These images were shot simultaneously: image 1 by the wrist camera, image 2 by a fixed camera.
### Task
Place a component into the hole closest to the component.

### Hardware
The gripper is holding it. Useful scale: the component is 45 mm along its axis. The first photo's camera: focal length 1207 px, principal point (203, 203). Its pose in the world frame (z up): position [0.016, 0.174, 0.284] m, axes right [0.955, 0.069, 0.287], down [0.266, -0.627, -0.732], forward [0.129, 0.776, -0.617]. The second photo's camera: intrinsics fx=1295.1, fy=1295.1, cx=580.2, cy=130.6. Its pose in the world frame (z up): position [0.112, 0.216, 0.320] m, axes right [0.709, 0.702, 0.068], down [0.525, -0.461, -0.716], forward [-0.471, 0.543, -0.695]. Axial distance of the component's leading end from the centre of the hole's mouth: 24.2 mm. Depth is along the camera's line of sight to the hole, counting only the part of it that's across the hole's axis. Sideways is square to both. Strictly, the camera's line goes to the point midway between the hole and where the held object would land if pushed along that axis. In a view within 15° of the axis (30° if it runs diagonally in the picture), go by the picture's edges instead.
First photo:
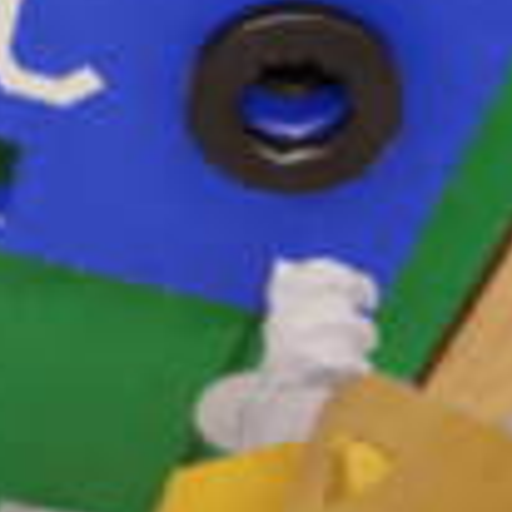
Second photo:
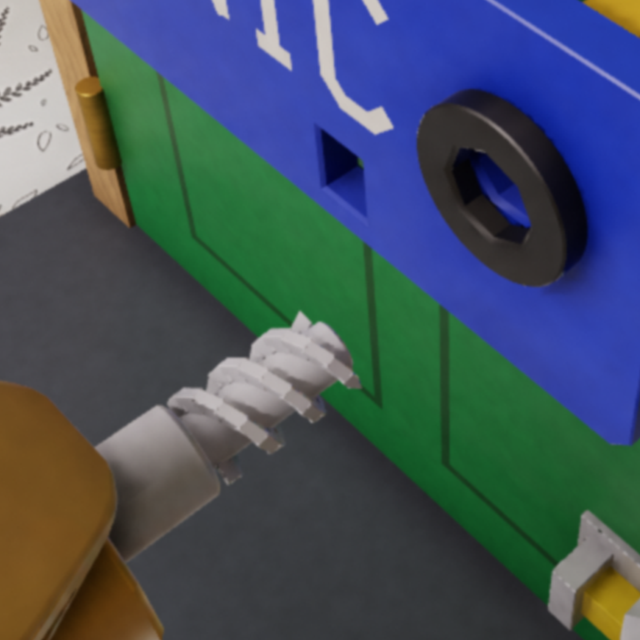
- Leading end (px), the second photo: (336, 344)
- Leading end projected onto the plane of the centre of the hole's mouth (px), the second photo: (504, 221)
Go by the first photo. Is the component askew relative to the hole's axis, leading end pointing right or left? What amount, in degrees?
Right, 5 degrees
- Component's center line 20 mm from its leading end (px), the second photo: (164, 466)
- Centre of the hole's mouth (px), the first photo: (294, 111)
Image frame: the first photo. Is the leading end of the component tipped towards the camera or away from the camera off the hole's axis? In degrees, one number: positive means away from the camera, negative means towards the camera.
-2
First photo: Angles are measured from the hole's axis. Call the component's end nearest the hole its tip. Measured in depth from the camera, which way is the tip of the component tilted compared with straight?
Toward the camera
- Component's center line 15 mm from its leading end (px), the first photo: (315, 403)
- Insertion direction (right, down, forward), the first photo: [0.04, -0.64, 0.77]
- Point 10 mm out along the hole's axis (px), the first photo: (296, 167)
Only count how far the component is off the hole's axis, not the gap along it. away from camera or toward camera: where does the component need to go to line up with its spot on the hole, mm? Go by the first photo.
toward camera, 3 mm
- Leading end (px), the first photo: (323, 279)
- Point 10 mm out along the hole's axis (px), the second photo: (420, 245)
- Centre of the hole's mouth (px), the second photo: (487, 198)
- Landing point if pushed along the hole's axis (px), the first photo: (314, 129)
